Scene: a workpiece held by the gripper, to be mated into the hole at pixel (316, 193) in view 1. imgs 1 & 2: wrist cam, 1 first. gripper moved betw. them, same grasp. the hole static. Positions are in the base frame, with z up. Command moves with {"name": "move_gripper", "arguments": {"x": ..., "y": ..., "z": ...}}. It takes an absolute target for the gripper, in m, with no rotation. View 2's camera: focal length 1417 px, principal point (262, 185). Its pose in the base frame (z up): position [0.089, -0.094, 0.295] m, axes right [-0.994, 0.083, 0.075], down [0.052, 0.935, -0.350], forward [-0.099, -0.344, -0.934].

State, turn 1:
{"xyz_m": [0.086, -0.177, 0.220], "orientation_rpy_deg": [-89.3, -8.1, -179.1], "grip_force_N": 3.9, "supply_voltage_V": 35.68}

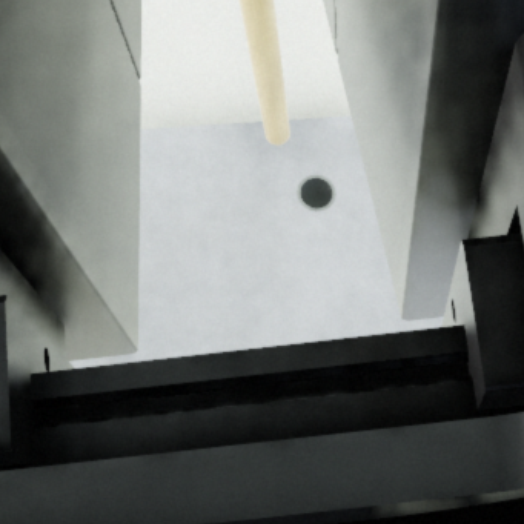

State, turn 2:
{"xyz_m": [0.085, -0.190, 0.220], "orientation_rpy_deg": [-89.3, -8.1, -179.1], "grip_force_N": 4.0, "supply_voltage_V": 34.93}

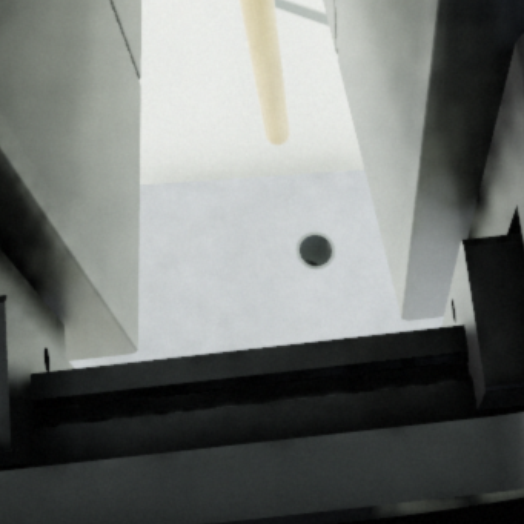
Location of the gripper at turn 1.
[0.086, -0.177, 0.220]
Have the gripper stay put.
{"name": "move_gripper", "arguments": {"x": 0.085, "y": -0.190, "z": 0.220}}
